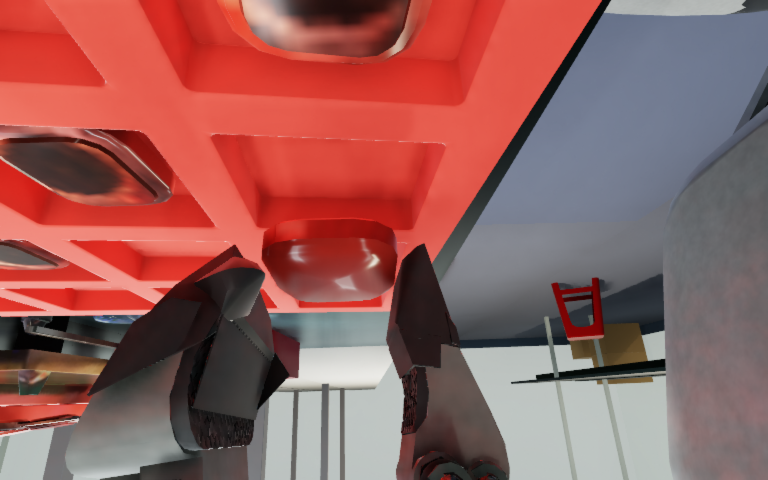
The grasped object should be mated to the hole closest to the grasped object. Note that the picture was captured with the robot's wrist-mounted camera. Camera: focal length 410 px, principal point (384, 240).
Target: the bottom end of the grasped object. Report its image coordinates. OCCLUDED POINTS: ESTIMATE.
(333, 248)
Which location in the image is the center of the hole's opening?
(335, 194)
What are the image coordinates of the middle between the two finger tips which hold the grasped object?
(335, 257)
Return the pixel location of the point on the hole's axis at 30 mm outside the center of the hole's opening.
(334, 301)
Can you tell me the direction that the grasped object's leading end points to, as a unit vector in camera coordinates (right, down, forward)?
[-0.04, -0.89, 0.45]
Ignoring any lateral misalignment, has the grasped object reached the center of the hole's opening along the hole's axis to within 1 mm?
no
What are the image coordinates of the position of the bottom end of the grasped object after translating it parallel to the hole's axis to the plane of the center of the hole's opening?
(334, 198)
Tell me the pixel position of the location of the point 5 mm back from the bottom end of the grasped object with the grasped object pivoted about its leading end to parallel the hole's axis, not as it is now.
(333, 266)
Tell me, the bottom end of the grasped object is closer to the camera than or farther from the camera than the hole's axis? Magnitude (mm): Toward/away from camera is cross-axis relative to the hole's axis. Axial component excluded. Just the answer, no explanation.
2.7 mm farther
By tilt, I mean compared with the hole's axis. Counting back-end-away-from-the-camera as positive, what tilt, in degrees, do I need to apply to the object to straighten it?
6 degrees
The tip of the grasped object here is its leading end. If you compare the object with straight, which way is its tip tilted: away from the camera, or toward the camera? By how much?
Away from the camera, 6 degrees
